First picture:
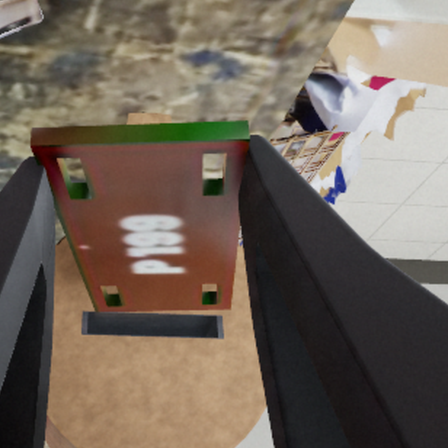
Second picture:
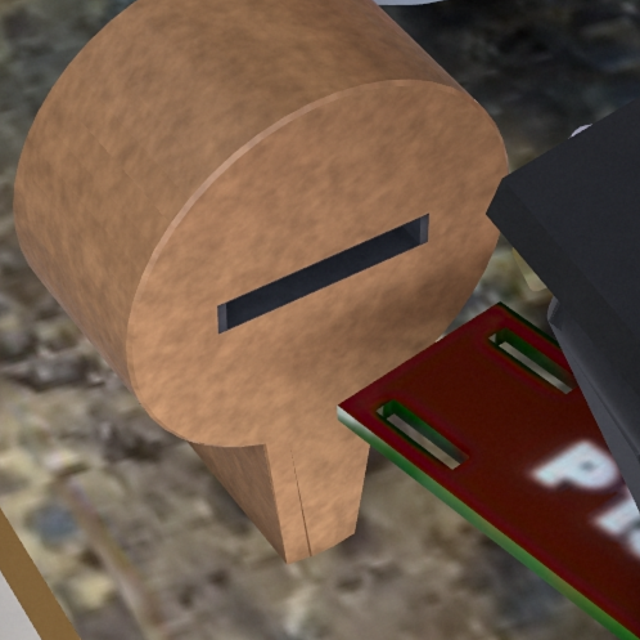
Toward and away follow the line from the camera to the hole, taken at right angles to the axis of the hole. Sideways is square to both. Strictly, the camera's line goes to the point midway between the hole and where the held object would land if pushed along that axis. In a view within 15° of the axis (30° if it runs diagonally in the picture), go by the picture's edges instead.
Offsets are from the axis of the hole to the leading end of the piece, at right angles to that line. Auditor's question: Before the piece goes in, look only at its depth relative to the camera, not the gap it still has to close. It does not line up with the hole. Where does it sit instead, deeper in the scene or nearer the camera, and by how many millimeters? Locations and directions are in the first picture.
Nearer the camera, 2 mm
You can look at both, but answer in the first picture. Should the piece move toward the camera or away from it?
away
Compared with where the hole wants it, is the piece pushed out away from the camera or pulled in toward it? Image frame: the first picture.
Pulled in
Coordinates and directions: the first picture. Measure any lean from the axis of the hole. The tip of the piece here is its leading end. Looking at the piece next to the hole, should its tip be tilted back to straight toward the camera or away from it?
Its tip should be tilted back toward the camera.
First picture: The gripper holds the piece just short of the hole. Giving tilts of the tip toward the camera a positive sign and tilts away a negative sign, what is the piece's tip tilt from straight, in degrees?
-6°
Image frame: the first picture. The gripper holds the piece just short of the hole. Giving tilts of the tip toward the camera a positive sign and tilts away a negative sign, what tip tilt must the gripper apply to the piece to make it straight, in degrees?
+6°
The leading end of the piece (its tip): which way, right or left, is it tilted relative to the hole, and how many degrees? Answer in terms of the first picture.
Right, 7°
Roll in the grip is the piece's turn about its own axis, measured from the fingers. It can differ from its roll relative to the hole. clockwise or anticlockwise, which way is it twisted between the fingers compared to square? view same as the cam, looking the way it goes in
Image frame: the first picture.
clockwise
